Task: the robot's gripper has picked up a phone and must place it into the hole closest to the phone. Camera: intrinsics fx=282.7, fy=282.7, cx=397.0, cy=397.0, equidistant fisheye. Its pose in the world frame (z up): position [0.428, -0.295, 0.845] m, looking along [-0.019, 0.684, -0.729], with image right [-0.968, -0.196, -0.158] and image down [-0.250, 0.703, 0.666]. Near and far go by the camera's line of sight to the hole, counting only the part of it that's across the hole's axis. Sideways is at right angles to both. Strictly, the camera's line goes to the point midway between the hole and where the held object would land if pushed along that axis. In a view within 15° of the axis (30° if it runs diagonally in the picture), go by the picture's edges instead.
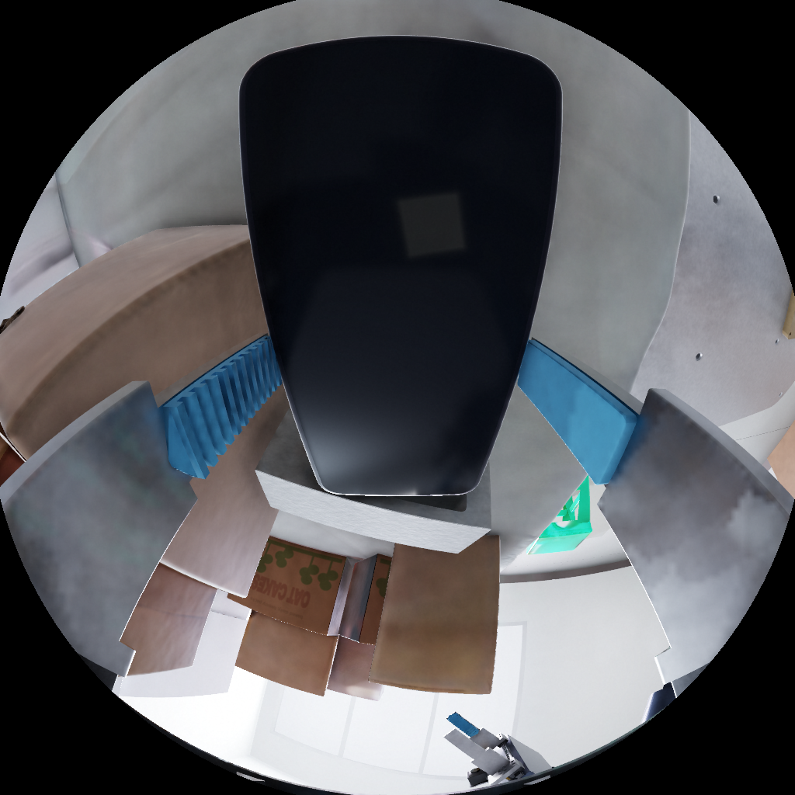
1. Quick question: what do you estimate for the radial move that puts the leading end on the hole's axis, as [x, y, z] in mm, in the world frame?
[0.5, 0.0, -4.9]
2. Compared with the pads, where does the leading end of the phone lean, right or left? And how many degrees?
0 deg
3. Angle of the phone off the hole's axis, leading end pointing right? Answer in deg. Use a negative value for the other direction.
12
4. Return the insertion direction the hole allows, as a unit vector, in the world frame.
[0.00, 1.00, 0.00]
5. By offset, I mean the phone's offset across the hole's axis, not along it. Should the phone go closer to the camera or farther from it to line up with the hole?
Farther
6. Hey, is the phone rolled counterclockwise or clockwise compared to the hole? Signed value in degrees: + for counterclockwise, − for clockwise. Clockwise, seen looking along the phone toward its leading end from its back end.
9
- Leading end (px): (398, 489)
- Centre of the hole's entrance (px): (396, 487)
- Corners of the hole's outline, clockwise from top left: (327, 457), (466, 491), (466, 512), (319, 477)
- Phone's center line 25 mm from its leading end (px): (398, 459)
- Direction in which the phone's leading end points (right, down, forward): [0.00, 0.76, 0.65]
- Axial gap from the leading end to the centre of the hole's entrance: 7.4 mm
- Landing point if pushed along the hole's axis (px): (395, 495)
